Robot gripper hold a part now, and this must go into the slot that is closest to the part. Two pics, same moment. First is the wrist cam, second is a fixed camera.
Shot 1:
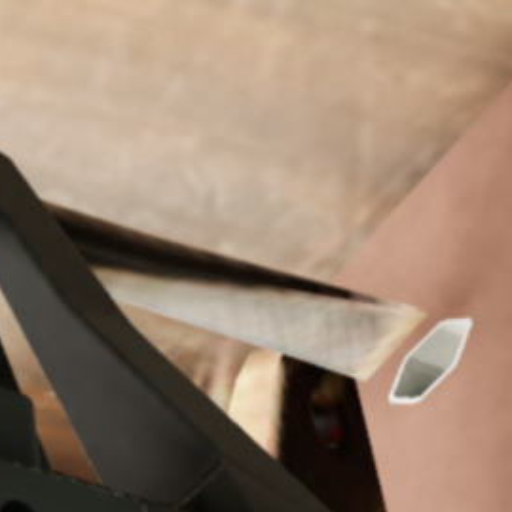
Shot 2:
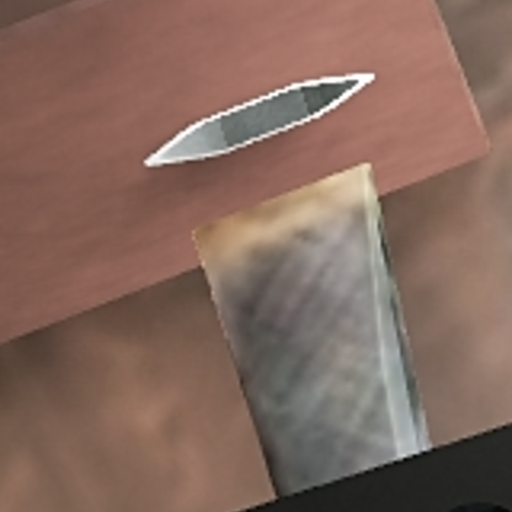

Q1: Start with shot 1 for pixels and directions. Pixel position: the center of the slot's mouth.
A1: (429, 361)
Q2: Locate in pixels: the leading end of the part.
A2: (394, 346)
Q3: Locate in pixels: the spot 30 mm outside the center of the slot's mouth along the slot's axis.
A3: (273, 303)
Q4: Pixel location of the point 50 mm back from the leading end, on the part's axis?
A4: (132, 266)
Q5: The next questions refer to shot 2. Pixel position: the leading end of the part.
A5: (280, 198)
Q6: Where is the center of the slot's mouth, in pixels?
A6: (259, 119)
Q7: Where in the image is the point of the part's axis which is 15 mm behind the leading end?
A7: (323, 359)
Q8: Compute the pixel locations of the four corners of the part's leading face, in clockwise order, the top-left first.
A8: (189, 229), (367, 160), (372, 166), (195, 234)
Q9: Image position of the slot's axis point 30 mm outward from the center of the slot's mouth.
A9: (371, 449)
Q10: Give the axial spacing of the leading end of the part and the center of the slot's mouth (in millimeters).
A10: 7 mm
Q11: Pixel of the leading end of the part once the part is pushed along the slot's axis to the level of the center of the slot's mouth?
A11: (254, 121)
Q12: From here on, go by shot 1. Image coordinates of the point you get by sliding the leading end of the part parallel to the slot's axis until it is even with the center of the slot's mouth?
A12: (430, 359)
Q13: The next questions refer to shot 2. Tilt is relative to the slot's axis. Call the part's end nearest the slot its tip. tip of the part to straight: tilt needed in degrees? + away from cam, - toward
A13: -7°
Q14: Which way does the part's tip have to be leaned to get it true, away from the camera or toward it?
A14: Toward
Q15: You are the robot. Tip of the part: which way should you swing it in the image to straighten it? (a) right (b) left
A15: b
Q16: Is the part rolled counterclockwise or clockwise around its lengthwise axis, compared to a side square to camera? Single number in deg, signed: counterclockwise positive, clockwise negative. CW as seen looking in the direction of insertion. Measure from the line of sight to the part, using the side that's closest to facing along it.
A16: 13
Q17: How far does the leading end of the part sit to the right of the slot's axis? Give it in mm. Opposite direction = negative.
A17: 0
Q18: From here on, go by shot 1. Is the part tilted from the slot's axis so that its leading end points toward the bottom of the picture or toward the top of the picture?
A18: up
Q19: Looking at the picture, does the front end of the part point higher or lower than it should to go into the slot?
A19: higher
